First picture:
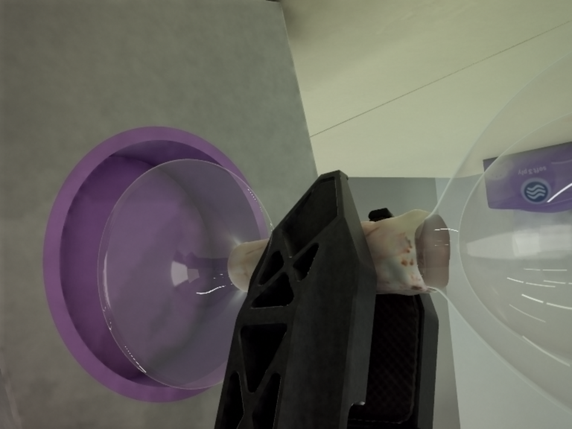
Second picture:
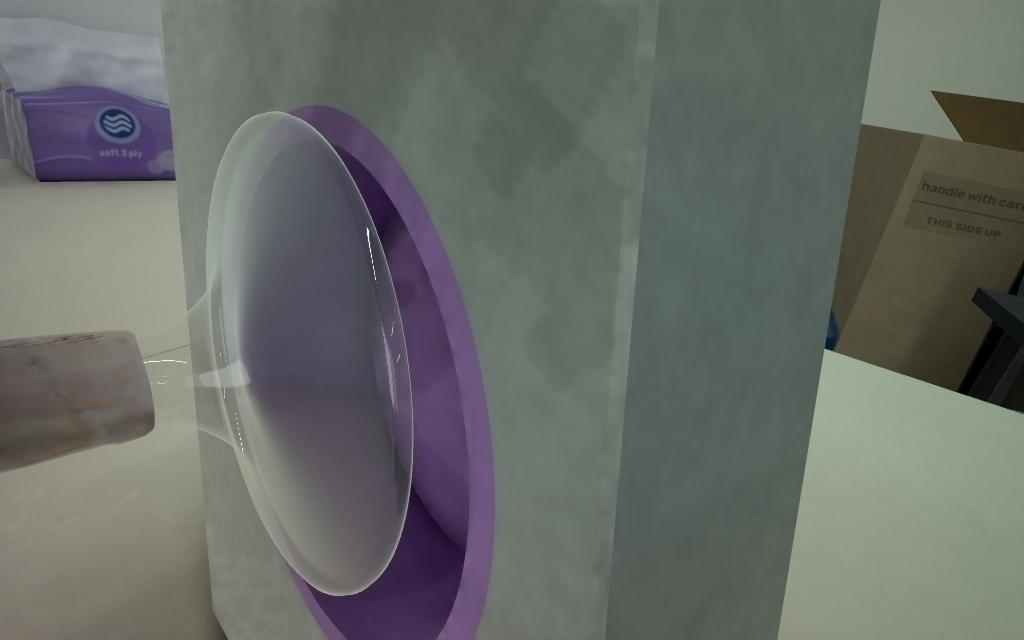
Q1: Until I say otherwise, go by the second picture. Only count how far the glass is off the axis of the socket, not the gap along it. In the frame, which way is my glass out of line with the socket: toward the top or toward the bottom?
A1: top
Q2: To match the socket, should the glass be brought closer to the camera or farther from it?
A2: Closer
